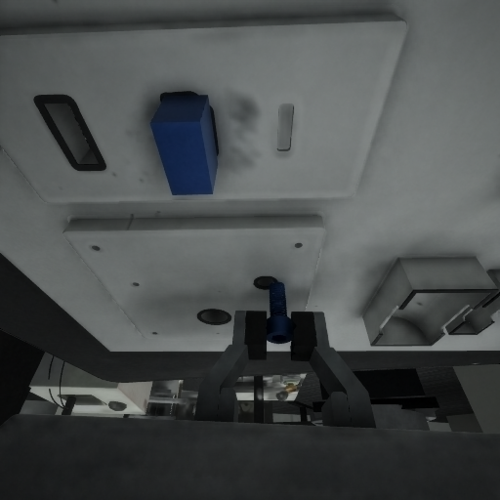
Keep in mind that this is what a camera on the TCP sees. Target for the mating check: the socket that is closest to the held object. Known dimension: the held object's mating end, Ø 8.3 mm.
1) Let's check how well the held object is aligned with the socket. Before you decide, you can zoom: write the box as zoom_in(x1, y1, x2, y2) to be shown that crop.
zoom_in(210, 260, 310, 360)
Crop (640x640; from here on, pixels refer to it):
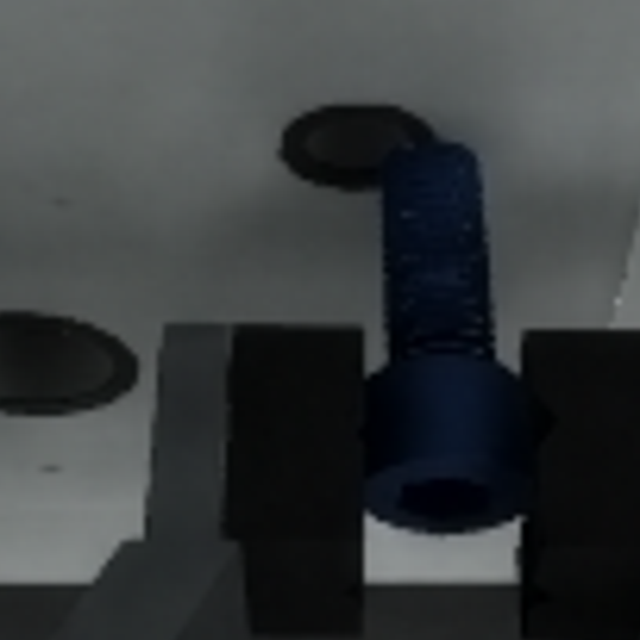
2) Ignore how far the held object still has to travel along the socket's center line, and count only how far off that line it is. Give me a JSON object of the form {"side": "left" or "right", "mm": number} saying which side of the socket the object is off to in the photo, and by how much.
{"side": "right", "mm": 6}
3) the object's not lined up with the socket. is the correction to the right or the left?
to the left
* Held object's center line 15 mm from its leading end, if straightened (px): x=440, y=329
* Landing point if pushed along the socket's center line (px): x=428, y=156
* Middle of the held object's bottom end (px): x=429, y=163
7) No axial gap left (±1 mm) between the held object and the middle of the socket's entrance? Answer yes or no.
Yes
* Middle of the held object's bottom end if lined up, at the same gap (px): x=358, y=155
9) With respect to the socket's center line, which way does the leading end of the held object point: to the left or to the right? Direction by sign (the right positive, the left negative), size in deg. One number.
1
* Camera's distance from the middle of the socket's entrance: 14.3 cm
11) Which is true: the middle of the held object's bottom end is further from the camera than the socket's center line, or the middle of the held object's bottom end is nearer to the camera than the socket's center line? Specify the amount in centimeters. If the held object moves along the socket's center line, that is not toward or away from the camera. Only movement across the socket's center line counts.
0.2 cm further
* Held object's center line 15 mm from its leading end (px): x=437, y=327
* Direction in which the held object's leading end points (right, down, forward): [0.02, -0.74, 0.67]
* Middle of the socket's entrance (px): x=358, y=148
